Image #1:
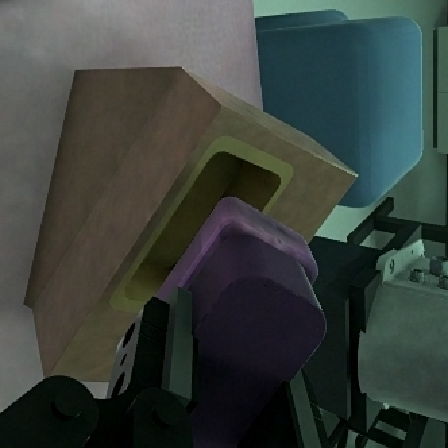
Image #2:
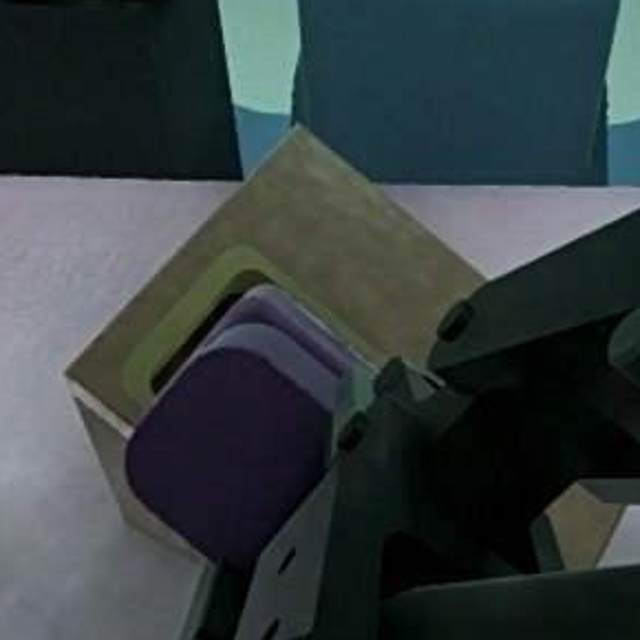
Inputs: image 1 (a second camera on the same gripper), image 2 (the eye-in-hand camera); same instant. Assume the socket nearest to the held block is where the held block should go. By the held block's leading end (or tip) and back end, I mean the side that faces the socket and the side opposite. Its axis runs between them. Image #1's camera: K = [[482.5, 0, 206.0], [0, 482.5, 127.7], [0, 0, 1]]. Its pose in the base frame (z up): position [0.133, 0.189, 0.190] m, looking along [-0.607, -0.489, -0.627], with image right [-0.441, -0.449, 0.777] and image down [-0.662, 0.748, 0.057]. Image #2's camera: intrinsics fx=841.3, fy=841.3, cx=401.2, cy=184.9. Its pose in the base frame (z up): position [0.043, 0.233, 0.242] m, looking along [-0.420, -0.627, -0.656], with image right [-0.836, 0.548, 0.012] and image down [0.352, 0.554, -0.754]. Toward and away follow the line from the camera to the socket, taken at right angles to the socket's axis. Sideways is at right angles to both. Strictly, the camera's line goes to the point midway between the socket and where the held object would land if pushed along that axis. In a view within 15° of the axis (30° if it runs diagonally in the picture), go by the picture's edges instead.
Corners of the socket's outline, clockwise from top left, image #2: (247, 260), (467, 440), (379, 579), (139, 383)
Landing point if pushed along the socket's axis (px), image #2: (309, 449)
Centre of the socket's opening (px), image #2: (311, 413)

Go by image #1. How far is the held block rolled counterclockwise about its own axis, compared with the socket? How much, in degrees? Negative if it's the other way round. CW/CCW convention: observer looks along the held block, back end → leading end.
0
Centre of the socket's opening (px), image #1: (203, 236)
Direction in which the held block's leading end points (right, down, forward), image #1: [-0.05, -0.25, 0.97]
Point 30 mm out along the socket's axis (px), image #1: (242, 294)
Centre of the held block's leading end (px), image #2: (336, 441)
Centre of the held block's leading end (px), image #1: (214, 291)
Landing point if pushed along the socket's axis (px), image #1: (184, 242)

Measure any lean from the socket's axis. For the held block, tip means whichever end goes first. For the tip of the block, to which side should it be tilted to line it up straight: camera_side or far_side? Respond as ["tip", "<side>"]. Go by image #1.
["tip", "camera_side"]

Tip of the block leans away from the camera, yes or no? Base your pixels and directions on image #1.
Yes
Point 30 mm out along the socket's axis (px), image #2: (343, 398)

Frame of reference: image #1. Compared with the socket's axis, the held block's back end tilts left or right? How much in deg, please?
13° left

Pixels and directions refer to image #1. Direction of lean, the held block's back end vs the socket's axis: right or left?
Left
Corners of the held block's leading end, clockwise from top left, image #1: (225, 189), (309, 238), (204, 382), (122, 342)

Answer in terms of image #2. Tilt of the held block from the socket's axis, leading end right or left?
Right

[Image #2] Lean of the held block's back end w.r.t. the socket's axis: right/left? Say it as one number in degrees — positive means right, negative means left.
-15
